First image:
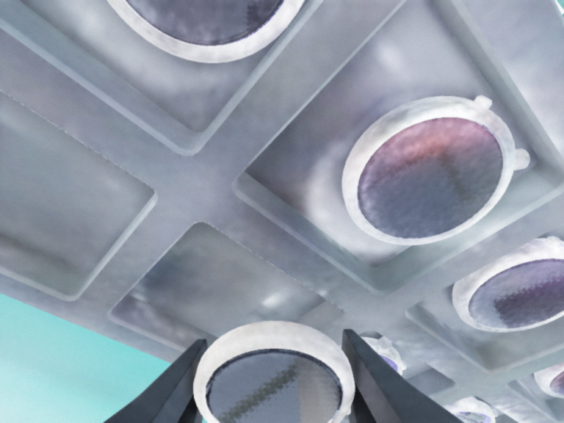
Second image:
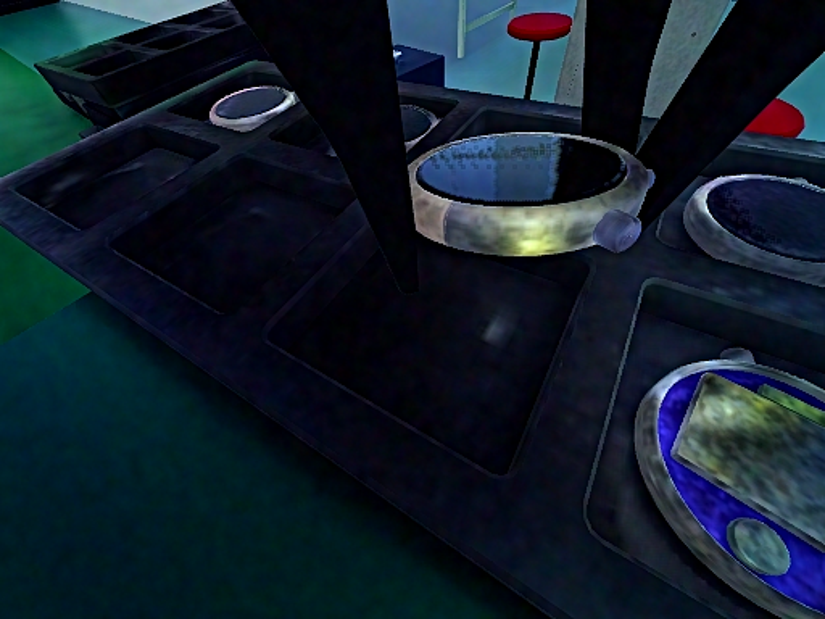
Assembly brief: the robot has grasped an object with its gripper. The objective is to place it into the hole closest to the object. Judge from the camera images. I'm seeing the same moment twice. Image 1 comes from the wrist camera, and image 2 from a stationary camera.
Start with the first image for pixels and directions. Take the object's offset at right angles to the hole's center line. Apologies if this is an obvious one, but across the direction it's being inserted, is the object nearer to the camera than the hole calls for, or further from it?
nearer
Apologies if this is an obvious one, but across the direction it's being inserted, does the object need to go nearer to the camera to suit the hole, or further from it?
further
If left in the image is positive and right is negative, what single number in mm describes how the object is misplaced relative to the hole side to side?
-17.4 mm
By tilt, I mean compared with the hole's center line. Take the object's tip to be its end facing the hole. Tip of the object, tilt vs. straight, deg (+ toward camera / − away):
-12.2°
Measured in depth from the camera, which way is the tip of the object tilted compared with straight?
Away from the camera
